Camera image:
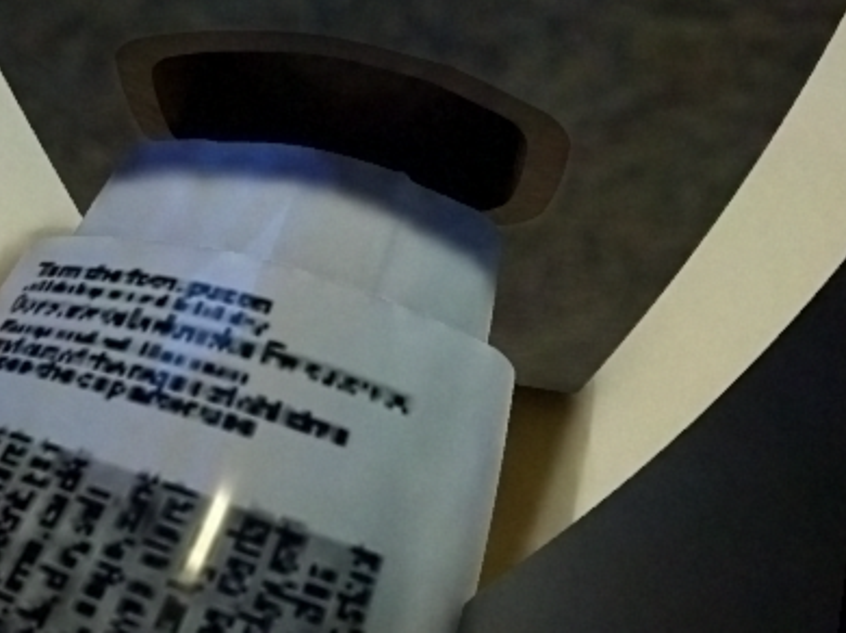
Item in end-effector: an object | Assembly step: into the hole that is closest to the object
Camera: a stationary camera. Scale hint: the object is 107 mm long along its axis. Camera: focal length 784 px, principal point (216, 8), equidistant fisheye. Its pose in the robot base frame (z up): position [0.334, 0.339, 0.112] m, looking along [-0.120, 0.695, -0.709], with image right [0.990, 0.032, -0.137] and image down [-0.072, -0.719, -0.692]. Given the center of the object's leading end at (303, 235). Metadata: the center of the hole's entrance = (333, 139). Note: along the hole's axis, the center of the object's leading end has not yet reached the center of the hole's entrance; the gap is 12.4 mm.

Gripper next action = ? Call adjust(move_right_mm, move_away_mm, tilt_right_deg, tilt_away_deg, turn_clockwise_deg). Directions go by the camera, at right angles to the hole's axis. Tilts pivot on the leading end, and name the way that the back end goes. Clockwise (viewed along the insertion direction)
adjust(-0.1, 0.3, 2, 13, 0)
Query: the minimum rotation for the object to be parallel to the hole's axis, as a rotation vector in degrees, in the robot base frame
[12, -4, -1]
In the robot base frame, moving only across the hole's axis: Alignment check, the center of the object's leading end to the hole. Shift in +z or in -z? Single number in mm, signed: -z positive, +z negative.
0.3
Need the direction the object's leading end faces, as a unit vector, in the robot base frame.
[0.29, 0.93, -0.22]
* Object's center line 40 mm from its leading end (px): (149, 606)
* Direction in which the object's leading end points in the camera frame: [0.34, -0.54, 0.77]
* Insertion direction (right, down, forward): [0.33, -0.71, 0.62]
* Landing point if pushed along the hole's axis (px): (334, 138)
